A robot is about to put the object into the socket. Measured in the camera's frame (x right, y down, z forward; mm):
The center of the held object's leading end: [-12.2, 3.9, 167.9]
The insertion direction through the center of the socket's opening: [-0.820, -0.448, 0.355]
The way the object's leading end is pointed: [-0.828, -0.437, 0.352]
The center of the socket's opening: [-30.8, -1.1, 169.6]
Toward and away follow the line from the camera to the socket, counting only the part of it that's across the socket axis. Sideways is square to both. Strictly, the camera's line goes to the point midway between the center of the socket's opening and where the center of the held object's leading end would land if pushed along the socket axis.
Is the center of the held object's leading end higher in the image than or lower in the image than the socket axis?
Higher

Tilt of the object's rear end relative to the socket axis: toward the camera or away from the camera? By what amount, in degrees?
0.1 deg away

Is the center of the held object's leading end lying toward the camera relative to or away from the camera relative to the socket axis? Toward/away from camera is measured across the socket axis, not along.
Away

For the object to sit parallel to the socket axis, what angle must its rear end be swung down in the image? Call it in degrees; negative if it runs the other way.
0.8
